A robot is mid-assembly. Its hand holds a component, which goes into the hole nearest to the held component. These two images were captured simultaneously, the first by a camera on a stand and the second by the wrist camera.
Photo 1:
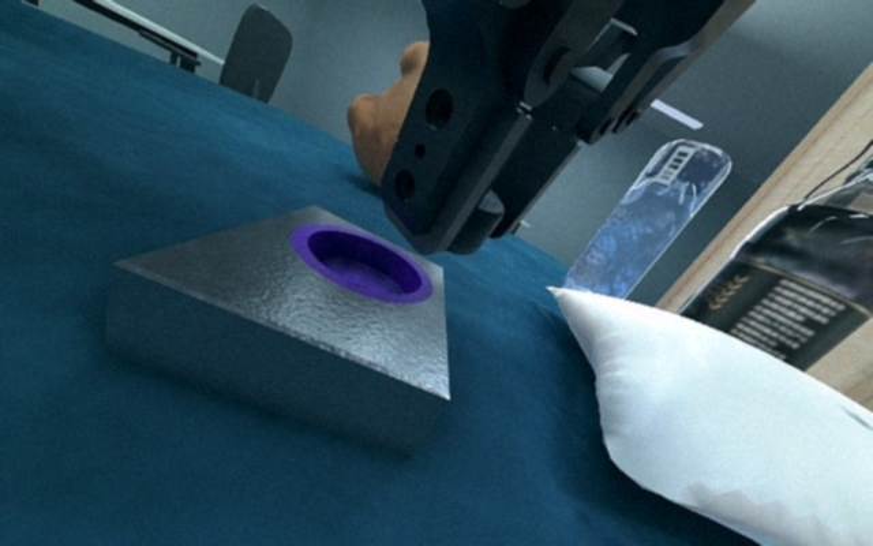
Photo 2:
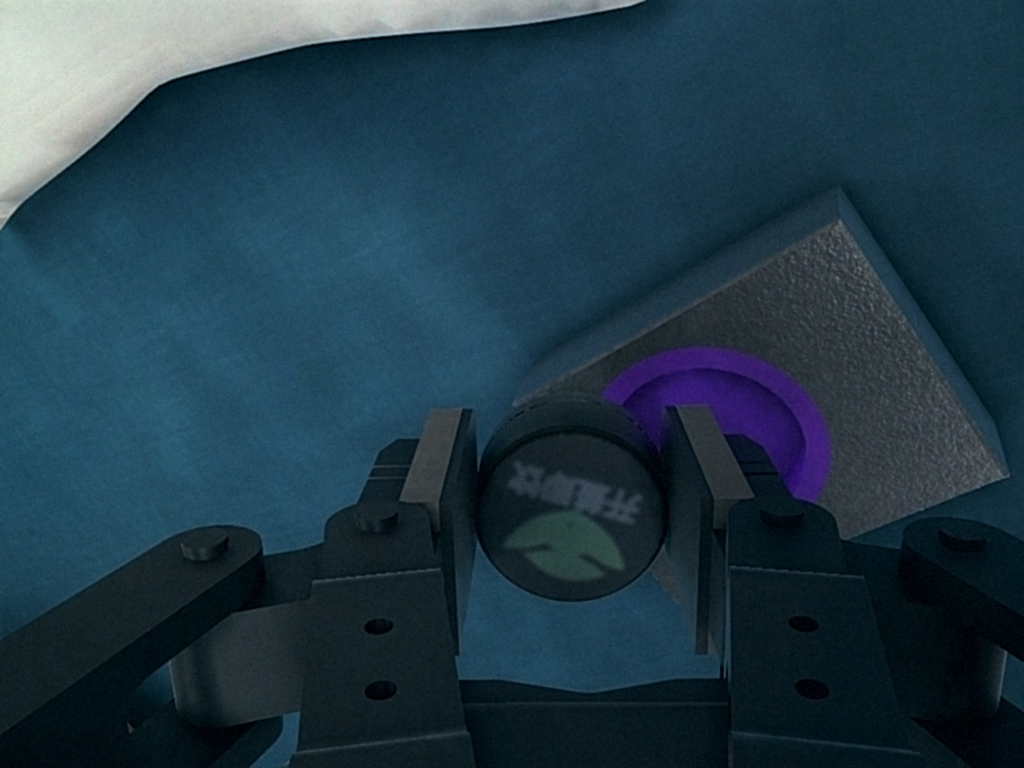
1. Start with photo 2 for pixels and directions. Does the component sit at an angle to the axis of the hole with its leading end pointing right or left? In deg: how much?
Left, 9.3°

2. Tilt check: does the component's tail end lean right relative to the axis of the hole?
Yes

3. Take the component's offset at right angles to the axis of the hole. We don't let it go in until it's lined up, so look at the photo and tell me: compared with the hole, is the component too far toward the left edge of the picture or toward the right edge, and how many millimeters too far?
Toward the left edge, 20.9 mm

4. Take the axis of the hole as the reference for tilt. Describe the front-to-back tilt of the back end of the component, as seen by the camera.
Leaning toward the camera

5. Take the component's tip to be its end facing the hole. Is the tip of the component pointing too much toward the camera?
No
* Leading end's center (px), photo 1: (440, 223)
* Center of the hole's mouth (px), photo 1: (369, 259)
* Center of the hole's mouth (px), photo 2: (705, 452)
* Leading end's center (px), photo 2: (570, 477)
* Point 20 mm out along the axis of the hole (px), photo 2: (694, 523)
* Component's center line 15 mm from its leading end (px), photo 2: (570, 519)
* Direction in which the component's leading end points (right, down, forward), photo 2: [0.05, -0.33, 0.94]
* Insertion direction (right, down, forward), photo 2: [0.25, -0.50, 0.83]
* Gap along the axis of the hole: 16.5 mm
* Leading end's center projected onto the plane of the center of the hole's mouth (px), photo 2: (589, 423)
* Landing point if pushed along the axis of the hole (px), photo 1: (419, 265)

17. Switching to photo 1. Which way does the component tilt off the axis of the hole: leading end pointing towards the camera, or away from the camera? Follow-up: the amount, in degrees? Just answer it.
Away, 16.4°

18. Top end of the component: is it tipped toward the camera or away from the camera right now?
toward

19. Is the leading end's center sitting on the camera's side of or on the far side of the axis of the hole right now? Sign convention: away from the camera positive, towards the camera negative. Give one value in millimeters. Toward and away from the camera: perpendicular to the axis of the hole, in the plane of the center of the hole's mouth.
14.7
